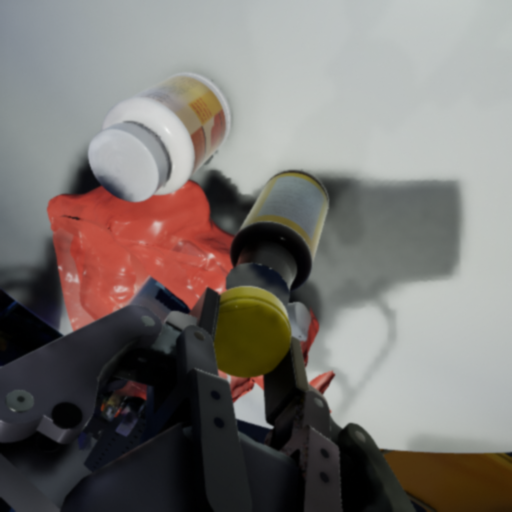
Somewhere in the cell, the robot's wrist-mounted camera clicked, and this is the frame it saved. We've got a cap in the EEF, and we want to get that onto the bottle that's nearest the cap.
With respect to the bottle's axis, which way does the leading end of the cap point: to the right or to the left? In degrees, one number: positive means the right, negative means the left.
-11
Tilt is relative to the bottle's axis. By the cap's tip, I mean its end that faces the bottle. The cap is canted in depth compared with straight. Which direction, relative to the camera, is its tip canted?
Away from the camera
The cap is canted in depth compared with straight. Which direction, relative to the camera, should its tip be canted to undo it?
Toward the camera
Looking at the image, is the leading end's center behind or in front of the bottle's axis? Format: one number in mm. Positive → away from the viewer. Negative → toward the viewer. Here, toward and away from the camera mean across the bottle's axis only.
-5
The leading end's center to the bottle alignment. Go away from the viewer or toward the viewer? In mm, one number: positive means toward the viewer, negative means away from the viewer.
-5
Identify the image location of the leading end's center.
(246, 324)
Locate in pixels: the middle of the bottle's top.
(257, 290)
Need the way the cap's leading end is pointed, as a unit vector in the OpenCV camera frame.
[0.00, -0.37, 0.93]
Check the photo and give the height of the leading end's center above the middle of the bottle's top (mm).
29 mm
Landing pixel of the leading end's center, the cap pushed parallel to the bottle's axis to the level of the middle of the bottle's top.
(262, 285)
